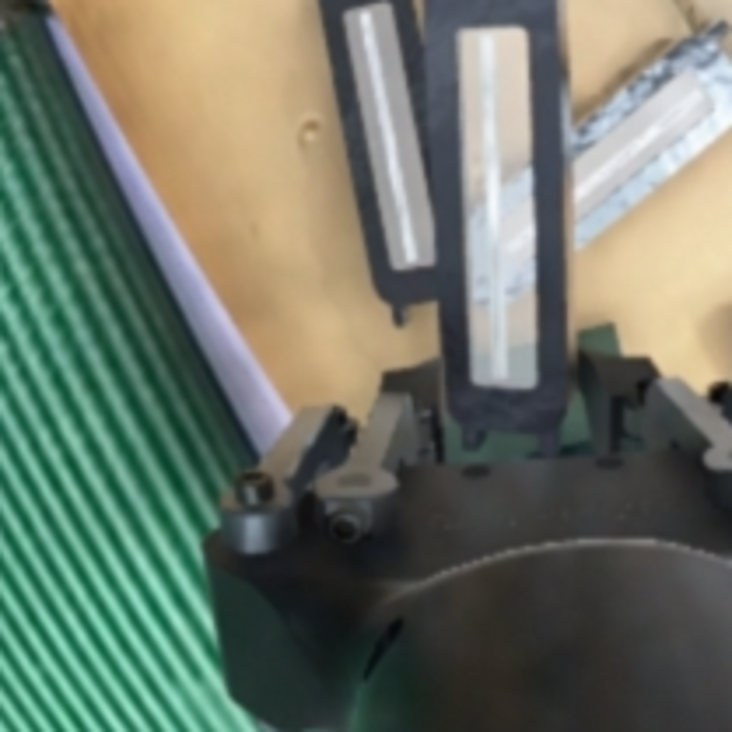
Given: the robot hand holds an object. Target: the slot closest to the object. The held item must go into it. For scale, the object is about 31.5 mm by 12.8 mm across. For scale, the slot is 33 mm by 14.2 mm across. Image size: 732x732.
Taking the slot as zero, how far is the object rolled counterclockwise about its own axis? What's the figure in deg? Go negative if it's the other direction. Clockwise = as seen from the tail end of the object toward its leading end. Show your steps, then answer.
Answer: Across its leading end, its midline runs from x=466, y=444 to x=559, y=452
Matched to the slot, that would run from x=464, y=448 to x=560, y=448
So it's rolled about 11° clockwise
Answer: -11
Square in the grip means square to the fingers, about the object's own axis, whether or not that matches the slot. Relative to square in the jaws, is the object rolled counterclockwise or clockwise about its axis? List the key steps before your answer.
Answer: Across its leading end, its midline runs from x=466, y=444 to x=559, y=452
Square in the fingers, that would run from x=464, y=450 to x=559, y=445
So it's rolled about 18° clockwise
Answer: clockwise
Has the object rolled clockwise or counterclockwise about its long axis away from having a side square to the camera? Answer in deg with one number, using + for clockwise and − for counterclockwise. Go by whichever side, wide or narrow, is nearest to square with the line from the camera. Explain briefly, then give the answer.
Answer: Across its leading end, its midline runs from x=466, y=444 to x=559, y=452
Square to the camera, that would run from x=464, y=449 to x=560, y=446
So it's rolled about 15° clockwise
Answer: 15
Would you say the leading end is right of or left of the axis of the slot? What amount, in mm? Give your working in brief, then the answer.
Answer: Leading end at x=512, y=448, slot at x=536, y=463
Gap along the axis ≈ 3.9 mm
Pushed straight in, it lands at x=516, y=461
Its miss has a component of 18.5 px left
Scale that way ≈ 3.96 px/mm
Offset = 18.5 / 3.96 = 4.7 mm
Answer: left, 4.7 mm
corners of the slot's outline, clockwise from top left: x=475, y=465, x=599, y=436, x=601, y=461, x=470, y=490
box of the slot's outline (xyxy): [470, 436, 601, 490]
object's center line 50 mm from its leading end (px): x=506, y=258
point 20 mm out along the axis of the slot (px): x=515, y=393
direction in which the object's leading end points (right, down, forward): [0.05, 0.99, 0.15]
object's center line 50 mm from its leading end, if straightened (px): x=457, y=265
